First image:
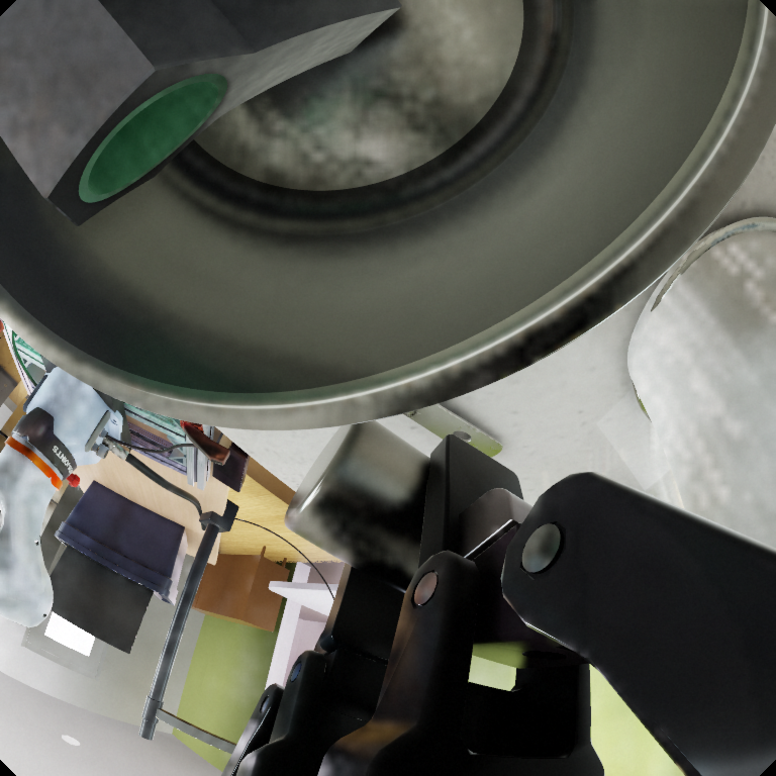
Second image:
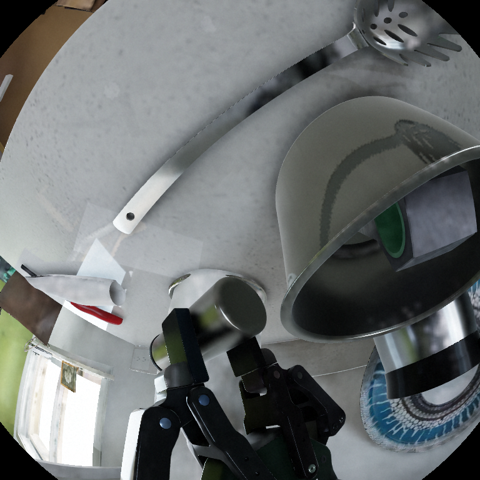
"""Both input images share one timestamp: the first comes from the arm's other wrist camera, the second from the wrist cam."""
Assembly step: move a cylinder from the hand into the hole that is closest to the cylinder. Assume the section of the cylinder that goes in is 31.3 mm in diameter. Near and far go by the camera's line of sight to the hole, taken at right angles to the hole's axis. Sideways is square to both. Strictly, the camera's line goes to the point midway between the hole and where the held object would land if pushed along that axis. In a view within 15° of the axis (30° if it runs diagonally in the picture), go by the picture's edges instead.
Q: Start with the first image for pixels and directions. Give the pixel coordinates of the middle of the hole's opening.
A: [153, 138]
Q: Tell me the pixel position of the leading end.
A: [318, 465]
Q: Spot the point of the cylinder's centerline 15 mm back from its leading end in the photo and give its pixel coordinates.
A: [373, 500]
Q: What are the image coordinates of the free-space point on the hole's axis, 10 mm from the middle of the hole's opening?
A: [177, 168]
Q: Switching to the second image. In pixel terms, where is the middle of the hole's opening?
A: [386, 219]
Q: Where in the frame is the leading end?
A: [243, 303]
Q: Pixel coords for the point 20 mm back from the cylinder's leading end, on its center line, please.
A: [218, 321]
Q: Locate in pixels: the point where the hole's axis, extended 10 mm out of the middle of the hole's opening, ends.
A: [370, 224]
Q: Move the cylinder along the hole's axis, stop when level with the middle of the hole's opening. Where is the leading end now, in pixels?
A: [411, 259]
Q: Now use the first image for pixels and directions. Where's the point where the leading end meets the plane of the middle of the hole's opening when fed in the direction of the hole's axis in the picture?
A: [52, 188]
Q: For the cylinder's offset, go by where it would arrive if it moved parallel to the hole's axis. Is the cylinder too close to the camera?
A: Yes.
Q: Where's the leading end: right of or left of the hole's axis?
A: left
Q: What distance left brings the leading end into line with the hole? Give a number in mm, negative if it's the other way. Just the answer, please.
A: -21.1
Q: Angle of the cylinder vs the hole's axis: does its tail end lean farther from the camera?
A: no
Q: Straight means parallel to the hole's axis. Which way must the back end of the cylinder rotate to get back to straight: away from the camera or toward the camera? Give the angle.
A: Away from the camera, 27°
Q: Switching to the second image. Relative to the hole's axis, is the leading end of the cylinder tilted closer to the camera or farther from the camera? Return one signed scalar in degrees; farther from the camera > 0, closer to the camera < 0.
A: -16
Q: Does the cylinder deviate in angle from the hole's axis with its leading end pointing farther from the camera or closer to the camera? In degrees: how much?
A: 16° closer
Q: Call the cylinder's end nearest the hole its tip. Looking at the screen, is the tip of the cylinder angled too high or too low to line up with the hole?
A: Too high
